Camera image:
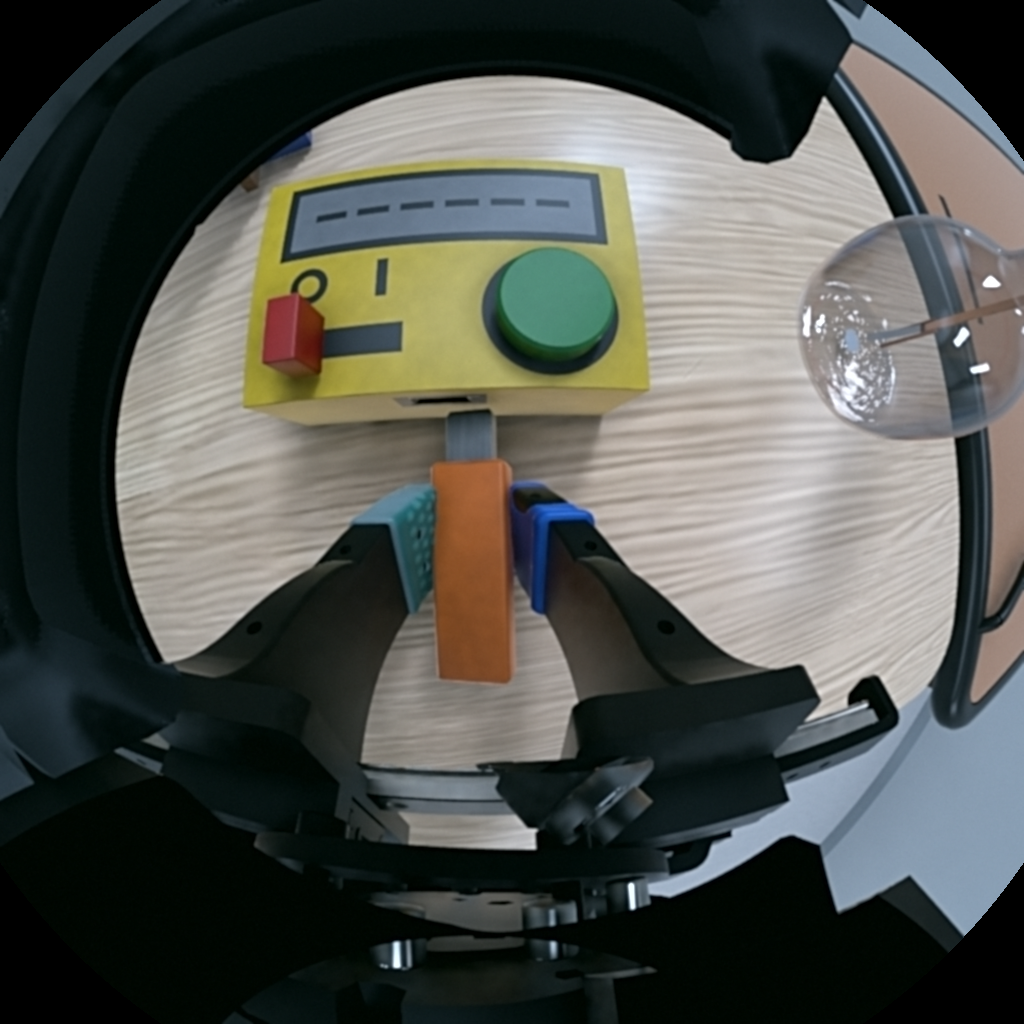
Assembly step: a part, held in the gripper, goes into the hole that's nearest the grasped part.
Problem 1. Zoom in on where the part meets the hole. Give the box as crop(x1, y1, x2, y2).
crop(350, 330, 580, 560)
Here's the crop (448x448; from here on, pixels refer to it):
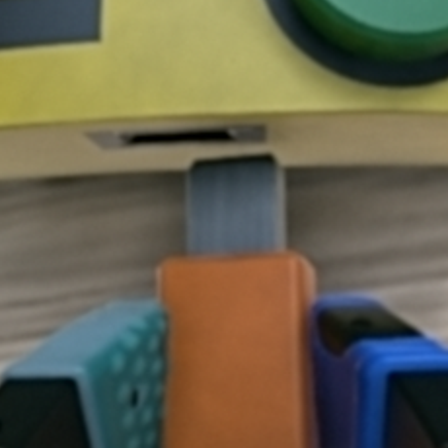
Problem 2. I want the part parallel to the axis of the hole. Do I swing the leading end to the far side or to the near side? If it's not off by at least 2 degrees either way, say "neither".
near side
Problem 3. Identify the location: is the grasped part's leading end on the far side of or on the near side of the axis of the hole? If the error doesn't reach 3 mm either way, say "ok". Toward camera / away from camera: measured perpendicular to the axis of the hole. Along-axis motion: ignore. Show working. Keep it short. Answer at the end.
Leading end at (236, 158), hole at (178, 137)
Gap along the axis ≈ 3.0 mm
Pushed straight in, it lands at (235, 137)
Its miss has a component of 1.8 px to the far side
Scale that way ≈ 1.29 px/mm
Offset = 1.8 / 1.29 = 1.4 mm
Final answer: ok
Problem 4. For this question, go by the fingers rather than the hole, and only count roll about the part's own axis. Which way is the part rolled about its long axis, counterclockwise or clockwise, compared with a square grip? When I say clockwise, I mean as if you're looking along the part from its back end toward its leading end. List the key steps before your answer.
Across its leading end, its midline runs from (193, 162) to (280, 155)
Square in the fingers, that would run from (191, 160) to (281, 157)
So it's rolled about 12° counterclockwise
Final answer: counterclockwise
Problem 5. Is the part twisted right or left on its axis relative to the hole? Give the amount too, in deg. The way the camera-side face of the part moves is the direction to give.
left, 14 degrees
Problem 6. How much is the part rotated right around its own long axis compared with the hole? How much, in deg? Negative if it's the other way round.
-14
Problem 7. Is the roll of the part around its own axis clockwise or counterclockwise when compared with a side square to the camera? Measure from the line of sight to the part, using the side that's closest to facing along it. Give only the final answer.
counterclockwise
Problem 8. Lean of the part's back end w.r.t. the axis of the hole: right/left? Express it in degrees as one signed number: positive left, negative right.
1
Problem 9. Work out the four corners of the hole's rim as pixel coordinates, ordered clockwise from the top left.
(120, 135), (231, 130), (233, 140), (130, 144)
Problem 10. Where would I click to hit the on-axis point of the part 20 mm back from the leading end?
(237, 302)
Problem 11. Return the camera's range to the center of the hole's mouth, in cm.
11.5 cm
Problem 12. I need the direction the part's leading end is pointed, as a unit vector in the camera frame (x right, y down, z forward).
[-0.02, -1.00, 0.04]
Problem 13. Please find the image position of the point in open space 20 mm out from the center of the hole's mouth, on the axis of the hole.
(181, 283)
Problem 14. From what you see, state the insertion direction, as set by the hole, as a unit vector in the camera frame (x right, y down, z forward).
[-0.03, -1.00, -0.08]
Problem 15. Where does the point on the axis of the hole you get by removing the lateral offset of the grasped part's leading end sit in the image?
(178, 158)
